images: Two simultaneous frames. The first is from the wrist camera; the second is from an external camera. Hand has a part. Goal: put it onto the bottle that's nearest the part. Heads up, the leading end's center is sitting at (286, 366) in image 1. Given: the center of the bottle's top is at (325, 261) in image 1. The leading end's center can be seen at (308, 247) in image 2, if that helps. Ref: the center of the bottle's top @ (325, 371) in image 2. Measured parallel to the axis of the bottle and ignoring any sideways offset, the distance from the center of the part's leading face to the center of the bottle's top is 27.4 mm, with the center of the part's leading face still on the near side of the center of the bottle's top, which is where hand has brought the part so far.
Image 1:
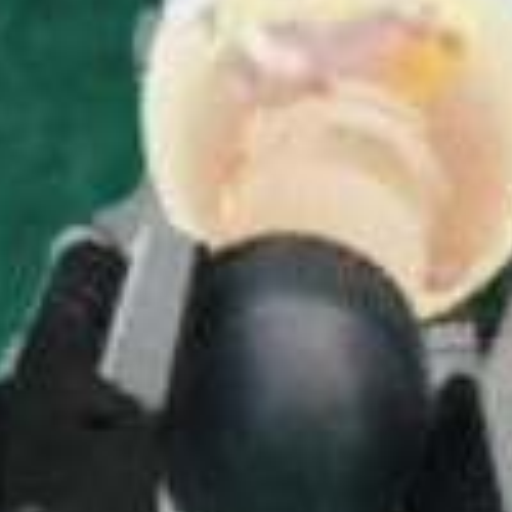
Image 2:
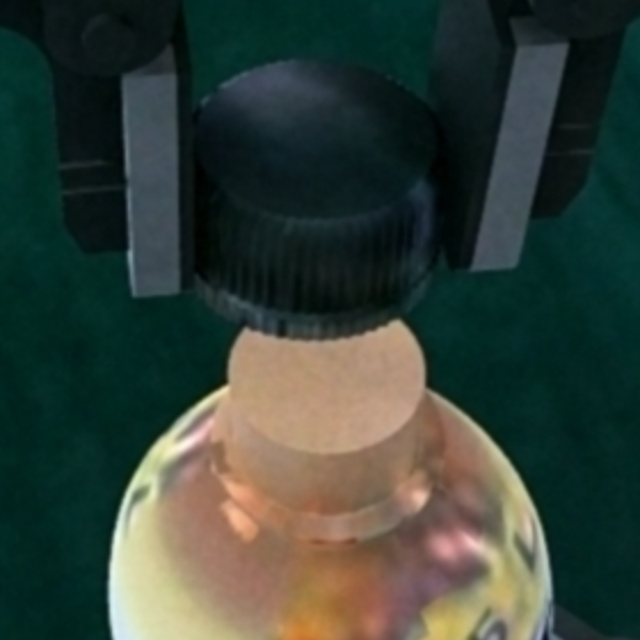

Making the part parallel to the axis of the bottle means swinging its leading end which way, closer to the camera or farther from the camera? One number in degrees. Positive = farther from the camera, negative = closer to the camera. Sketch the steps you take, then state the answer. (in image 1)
If it were straight, the part would be seen about 28° from end-on
It's seen about 23° from end-on
Its back end leans 28 - 23 = 5° closer to the camera, so its leading end points farther from the camera
=> -5
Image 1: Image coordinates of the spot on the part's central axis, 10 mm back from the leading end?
(289, 405)
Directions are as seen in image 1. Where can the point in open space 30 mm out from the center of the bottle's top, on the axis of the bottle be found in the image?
(305, 378)
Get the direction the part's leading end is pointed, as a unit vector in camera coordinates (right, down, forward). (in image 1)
[-0.01, -0.12, 0.99]
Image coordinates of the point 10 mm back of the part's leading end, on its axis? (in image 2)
(311, 183)
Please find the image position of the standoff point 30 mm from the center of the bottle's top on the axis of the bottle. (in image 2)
(324, 223)
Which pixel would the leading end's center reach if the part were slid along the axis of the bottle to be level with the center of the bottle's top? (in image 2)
(310, 380)
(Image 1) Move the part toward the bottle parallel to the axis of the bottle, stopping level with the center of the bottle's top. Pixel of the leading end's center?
(306, 260)
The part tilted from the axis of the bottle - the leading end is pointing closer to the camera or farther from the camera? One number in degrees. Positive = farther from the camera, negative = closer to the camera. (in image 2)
-8
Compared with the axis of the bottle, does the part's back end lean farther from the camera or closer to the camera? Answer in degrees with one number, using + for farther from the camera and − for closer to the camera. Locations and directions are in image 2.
+8
